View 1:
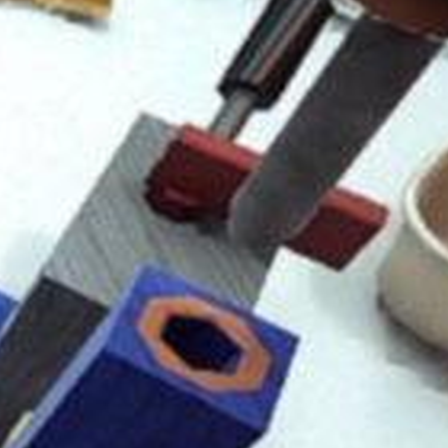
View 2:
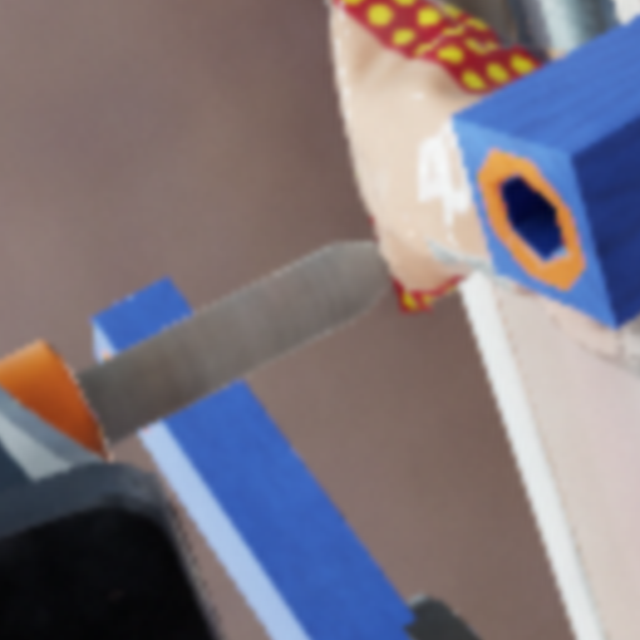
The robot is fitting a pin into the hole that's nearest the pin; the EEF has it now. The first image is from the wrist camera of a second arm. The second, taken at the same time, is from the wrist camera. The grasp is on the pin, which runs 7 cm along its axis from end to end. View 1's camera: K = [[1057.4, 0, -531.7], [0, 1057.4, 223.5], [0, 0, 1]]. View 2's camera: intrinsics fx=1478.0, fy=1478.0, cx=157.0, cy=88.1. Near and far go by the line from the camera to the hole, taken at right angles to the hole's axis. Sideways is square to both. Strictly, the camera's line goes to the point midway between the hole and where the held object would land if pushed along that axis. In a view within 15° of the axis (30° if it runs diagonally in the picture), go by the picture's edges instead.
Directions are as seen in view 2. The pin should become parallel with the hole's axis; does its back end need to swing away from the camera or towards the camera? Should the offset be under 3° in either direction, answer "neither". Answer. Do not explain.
neither
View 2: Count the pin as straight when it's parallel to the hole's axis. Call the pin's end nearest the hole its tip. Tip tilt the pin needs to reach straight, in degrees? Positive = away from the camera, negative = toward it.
+2°
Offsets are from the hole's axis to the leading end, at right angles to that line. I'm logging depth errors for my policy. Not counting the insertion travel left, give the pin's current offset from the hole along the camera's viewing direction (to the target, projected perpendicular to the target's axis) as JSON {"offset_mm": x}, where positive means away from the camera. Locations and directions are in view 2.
{"offset_mm": 2.1}
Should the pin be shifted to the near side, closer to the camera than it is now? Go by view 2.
Yes
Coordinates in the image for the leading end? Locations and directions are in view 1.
x=249, y=237
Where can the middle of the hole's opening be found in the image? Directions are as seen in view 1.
x=202, y=341
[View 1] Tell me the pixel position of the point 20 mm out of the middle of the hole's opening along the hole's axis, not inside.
x=269, y=265
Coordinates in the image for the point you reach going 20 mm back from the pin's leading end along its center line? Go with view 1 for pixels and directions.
x=319, y=142
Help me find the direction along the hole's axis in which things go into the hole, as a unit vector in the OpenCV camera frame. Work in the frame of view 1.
[-0.03, 0.69, 0.73]
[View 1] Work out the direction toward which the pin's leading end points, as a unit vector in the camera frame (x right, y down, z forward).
[0.00, 0.72, 0.70]
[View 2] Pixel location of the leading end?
x=379, y=263
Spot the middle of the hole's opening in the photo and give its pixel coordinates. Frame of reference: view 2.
x=529, y=219
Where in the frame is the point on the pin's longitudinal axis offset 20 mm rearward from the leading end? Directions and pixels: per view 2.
x=249, y=330
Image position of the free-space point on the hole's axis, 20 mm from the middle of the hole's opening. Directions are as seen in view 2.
x=410, y=287
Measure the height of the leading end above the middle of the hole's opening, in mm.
21.1
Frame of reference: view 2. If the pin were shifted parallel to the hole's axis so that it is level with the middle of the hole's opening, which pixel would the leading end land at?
x=504, y=192
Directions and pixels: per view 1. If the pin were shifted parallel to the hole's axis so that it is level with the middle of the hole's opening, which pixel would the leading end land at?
x=181, y=318
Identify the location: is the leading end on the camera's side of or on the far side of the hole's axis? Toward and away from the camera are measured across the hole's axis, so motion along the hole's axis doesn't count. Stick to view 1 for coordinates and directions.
Far side
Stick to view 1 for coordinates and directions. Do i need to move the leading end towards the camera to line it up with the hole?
Yes
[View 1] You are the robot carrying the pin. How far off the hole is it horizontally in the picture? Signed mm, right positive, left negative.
-4.7 mm
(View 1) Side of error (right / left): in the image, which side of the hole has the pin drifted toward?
Left
